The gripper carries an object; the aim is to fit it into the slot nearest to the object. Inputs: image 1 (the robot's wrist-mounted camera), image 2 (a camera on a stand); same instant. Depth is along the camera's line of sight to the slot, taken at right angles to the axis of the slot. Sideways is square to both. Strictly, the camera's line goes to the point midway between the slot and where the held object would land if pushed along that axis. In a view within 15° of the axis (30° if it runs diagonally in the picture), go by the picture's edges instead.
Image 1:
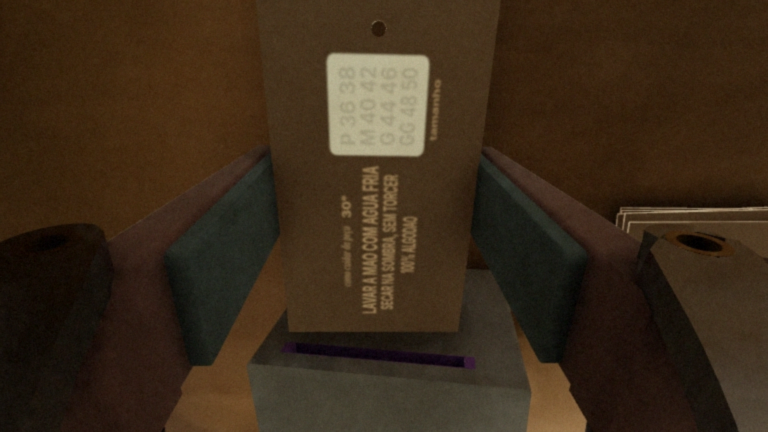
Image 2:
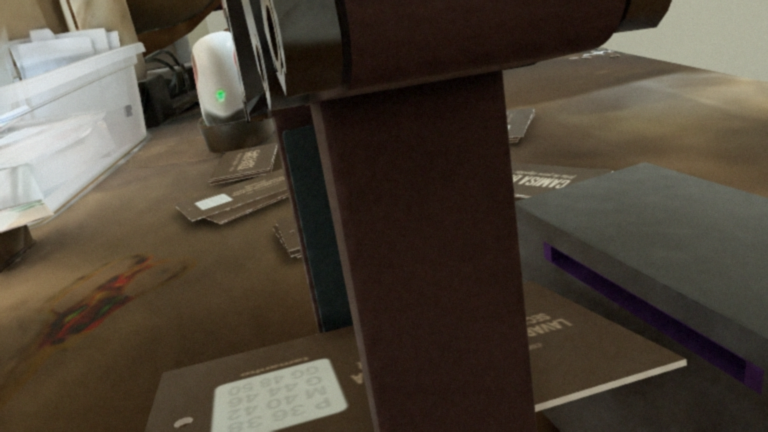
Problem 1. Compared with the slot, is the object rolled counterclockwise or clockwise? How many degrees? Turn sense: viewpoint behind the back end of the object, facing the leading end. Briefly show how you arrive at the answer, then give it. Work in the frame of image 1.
Across its leading end, its midline runs from (289, 330) to (457, 330)
Matched to the slot, that would run from (293, 320) to (459, 341)
So it's rolled about 11° counterclockwise
Answer: Counterclockwise, 11°
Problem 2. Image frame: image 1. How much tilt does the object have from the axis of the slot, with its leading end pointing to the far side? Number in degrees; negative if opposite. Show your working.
If it were straight, the object would be seen about 53° from end-on
It's seen about 49° from end-on
Its back end leans 53 - 49 = 4° to the near side, so its leading end points to the far side
Answer: +4
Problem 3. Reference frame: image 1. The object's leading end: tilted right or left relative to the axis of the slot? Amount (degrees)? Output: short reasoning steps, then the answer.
Leading end at (374, 330)
50 mm back along its center line: (376, 168)
If it were straight, that would be at (366, 165)
The difference has a component of 10.3 px right
At about 4.04 px/mm, that's 10.3 / 4.04 = 2.5 mm
Its back end leans asin(2.5 / 50) = 3° that way, so its leading end points left
Answer: Left, 3°
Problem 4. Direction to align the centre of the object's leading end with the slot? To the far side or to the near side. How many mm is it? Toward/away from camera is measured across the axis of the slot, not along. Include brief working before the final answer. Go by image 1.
Image 1: leading end at (374, 330), slot at (375, 354)
Image 2: leading end at (592, 314), slot at (628, 301)
Let g be the gap along the axis, d the offset away from image 1's camera, and s the offset to the right in image 1
s ≈ 0.0 mm
In image 1 it looks 6.7 mm out along the axis: 0.76 g + 0.65 d = 6.7
In image 2 it looks -0.1 mm across the axis (down is positive): 0.89 d - 0.46 s = -0.1
Solving: g = 8.9 mm, d = -0.1 mm
Answer: Far side, 0.1 mm
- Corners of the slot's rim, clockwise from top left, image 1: (295, 342), (464, 356), (464, 367), (289, 352)
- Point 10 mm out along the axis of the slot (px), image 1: (373, 327)
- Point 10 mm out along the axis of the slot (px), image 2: (588, 316)
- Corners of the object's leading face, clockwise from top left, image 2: (530, 280), (686, 358), (686, 365), (531, 284)
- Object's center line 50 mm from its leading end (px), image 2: (355, 378)
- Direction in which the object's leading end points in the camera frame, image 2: [0.96, -0.20, 0.22]
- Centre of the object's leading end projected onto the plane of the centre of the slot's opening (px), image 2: (628, 300)
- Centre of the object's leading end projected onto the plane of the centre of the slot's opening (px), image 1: (375, 354)
